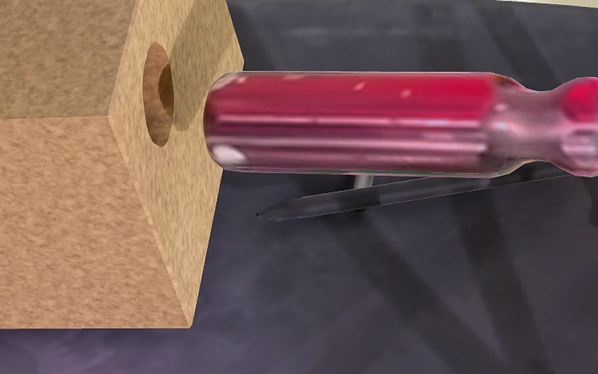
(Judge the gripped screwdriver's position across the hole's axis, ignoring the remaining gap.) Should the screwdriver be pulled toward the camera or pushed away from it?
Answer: pulled
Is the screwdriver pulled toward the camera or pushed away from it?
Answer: pushed
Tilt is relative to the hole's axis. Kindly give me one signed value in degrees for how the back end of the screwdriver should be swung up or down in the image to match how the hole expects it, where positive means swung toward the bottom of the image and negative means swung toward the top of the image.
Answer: -3°
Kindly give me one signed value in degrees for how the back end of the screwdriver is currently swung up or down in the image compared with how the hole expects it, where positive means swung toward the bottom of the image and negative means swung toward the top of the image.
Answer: +3°
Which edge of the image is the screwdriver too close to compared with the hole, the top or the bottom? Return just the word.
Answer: bottom
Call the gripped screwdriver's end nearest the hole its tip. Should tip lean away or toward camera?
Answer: toward
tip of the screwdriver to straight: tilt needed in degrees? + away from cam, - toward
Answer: -5°
